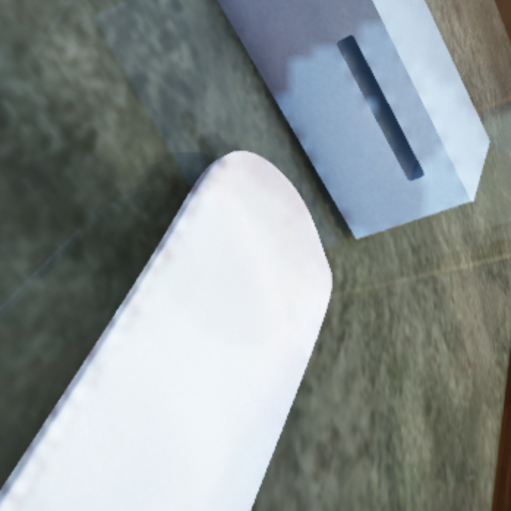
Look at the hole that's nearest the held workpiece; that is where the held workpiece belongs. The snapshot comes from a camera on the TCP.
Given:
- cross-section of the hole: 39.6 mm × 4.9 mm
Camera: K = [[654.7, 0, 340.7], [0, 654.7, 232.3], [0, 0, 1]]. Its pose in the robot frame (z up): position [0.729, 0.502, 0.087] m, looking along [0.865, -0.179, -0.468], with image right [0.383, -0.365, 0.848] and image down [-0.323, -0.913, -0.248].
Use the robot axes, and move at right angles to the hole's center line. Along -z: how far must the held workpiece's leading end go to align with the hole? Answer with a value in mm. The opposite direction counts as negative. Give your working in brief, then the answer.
Move right ≈ 12.1 mm, along [0.10, -0.45, 0.89]
Move down in the image ≈ -10.2 mm, along [0.19, -0.87, -0.46]
z: 12.1 × 0.89 + -10.2 × -0.46 = 15.5 mm
=> -15.5
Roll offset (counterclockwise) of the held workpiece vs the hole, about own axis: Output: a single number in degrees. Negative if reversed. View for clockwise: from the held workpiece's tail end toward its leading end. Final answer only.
1
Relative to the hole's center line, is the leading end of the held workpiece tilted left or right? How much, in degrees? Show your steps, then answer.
Leading end at (294, 198)
50 mm back along its center line: (222, 338)
If it were straight, that would be at (185, 346)
The difference has a component of 38.1 px right
At about 5.84 px/mm, that's 38.1 / 5.84 = 6.5 mm
Its tail end leans asin(6.5 / 50) = 7° that way, so its leading end points left
=> left, 7°
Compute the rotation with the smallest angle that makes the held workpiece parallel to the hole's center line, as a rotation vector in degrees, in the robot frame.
[2, -8, 0]
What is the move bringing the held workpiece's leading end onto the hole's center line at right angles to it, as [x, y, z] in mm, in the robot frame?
[-0.8, 3.4, 15.4]
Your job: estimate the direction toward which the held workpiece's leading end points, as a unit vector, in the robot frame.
[0.96, 0.23, -0.14]
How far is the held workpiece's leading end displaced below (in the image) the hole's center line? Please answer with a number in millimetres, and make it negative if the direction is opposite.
10.2
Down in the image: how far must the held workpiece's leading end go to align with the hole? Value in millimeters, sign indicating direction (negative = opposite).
-10.2
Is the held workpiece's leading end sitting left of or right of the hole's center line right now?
left
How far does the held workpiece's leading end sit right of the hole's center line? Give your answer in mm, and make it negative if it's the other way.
-12.1
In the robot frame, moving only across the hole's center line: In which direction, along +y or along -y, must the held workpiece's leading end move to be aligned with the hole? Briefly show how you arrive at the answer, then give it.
Move right ≈ 12.1 mm, along [0.10, -0.45, 0.89]
Move down in the image ≈ -10.2 mm, along [0.19, -0.87, -0.46]
y: 12.1 × -0.45 + -10.2 × -0.87 = 3.4 mm
=> +y
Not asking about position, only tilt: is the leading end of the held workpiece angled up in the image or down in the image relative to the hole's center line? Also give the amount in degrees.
down, 3°
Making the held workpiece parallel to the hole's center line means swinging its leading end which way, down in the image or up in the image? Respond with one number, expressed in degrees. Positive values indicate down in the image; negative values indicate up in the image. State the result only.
-3
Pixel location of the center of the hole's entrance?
(382, 111)
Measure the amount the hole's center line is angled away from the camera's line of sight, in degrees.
26°
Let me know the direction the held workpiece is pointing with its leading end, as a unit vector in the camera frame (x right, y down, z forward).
[0.17, -0.48, 0.86]
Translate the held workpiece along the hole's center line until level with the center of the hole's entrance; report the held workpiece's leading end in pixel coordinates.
(335, 143)
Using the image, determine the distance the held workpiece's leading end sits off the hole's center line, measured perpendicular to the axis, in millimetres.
15.8 mm
